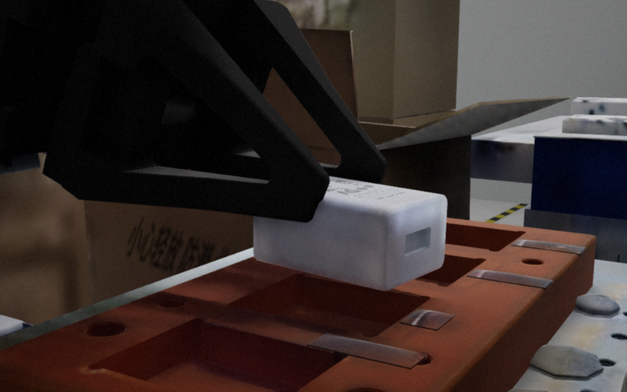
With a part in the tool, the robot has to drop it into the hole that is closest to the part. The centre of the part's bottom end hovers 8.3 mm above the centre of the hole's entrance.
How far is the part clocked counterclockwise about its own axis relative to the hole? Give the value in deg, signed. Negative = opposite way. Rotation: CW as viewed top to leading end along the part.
-8

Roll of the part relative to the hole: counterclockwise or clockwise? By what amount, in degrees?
clockwise, 8°

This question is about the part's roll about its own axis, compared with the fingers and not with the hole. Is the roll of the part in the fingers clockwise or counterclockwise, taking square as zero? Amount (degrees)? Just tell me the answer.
clockwise, 6°

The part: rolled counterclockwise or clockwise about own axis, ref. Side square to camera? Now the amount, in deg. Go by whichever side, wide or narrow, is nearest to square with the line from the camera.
clockwise, 36°

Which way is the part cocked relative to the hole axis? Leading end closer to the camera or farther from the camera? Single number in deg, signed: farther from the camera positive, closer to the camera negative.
0

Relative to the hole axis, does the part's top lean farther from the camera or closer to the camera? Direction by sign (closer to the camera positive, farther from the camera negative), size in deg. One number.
0

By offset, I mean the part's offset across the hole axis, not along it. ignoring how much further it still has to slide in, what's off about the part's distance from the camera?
it's too far

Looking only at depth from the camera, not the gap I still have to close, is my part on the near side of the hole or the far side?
It's on the far side.

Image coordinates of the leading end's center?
(349, 265)

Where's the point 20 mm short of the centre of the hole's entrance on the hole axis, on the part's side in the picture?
(331, 233)

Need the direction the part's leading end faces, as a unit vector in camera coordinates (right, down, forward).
[-0.01, 0.98, 0.19]

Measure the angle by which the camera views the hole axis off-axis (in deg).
72°

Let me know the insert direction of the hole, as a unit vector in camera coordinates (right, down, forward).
[-0.01, 0.98, 0.18]

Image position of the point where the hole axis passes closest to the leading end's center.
(330, 273)
